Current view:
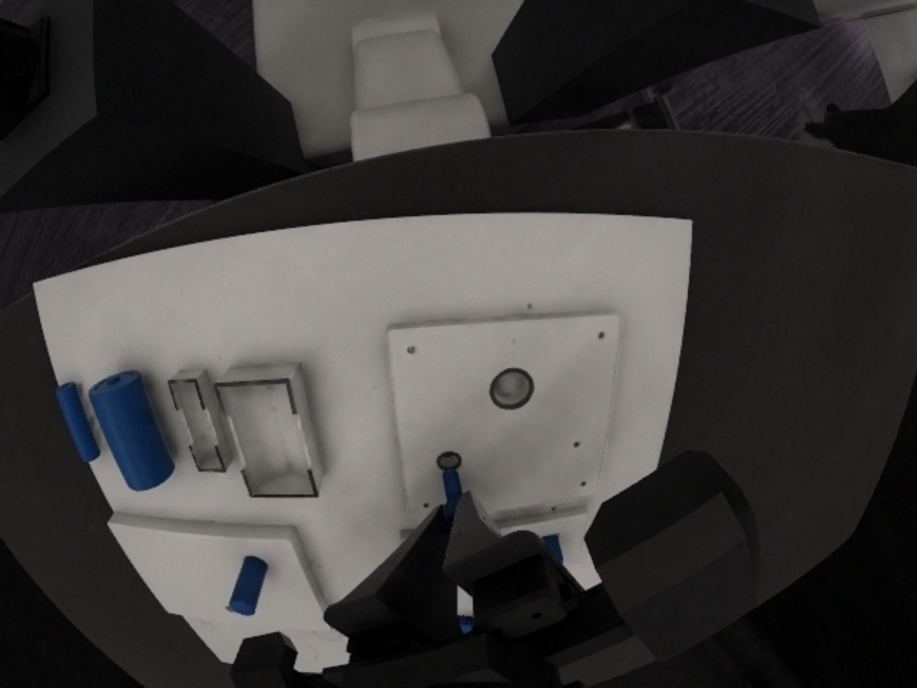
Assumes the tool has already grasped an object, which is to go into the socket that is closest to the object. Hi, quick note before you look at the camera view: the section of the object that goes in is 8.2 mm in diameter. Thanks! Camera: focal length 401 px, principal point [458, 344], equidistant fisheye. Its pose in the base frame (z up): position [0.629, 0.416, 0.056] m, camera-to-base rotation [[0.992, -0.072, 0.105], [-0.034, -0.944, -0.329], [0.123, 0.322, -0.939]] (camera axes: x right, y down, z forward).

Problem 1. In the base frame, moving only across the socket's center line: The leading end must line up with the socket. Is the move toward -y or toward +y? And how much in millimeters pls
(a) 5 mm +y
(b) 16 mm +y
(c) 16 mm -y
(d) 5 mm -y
a
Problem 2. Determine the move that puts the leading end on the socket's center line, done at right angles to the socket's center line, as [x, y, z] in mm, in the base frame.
[0.1, 5.3, 0.0]
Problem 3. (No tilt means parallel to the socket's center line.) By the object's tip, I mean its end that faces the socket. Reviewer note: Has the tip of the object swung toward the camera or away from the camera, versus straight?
The tip has swung 12° toward the camera.
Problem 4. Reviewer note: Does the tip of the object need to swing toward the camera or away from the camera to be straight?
The tip needs to swing 12° away from the camera.
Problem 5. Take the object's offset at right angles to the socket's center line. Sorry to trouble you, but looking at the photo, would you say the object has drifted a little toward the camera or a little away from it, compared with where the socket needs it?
away
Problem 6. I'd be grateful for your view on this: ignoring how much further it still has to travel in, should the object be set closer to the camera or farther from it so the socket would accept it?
closer
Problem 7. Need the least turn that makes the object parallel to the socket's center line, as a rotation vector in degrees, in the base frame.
[-12, -2, 0]
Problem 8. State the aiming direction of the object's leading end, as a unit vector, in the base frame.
[-0.04, 0.20, -0.98]
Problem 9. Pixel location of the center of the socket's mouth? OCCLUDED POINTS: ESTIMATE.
[449, 461]
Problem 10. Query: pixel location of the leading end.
[450, 474]
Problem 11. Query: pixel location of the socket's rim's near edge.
[448, 454]
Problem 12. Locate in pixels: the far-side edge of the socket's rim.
[450, 468]
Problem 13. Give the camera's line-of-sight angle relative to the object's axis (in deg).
50
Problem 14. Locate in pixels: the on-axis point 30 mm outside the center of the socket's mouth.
[456, 499]
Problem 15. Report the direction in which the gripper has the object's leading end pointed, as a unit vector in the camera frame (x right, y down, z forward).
[-0.17, -0.50, 0.85]
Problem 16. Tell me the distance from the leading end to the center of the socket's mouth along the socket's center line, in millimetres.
4
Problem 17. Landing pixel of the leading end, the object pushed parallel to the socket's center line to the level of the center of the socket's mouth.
[449, 469]
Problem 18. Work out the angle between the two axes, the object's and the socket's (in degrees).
12
